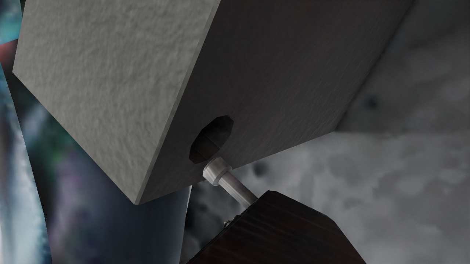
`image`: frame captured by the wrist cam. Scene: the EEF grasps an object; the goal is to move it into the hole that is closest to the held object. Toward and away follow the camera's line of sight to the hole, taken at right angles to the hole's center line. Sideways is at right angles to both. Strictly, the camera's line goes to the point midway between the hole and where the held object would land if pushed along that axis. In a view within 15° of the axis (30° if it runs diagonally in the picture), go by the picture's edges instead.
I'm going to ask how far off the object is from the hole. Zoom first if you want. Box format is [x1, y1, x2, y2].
[150, 90, 290, 230]
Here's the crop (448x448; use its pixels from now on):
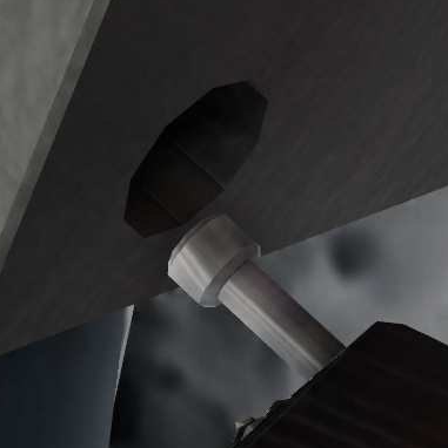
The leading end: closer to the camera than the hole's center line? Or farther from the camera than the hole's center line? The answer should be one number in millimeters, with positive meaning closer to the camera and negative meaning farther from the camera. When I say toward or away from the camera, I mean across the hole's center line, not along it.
0.2
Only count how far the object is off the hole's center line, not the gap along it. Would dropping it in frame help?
No
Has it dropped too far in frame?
Yes
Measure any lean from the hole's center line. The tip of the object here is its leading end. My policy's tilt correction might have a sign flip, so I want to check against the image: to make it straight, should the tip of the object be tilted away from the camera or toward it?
The tip should be tilted away from the camera.
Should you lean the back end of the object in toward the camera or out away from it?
toward
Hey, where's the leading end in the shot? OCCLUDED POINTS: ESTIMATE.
(192, 240)
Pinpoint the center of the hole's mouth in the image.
(197, 159)
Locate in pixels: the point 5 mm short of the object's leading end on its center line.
(265, 307)
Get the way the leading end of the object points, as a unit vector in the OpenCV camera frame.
[-0.72, -0.63, 0.28]
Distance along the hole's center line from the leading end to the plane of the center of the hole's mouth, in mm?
2.9 mm
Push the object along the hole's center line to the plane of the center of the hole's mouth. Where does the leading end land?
(153, 204)
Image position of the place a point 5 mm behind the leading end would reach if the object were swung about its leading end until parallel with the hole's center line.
(262, 304)
